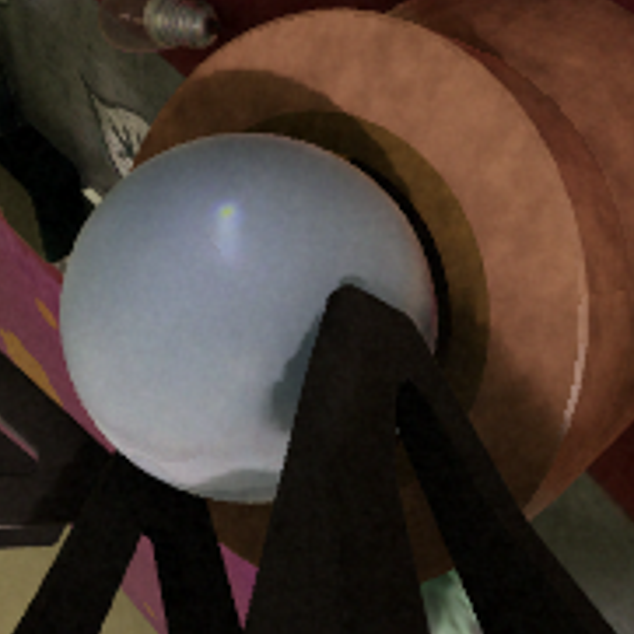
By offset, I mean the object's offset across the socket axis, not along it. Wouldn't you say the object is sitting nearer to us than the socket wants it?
Yes
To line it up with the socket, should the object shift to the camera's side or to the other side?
the other side
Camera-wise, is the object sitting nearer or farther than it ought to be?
nearer
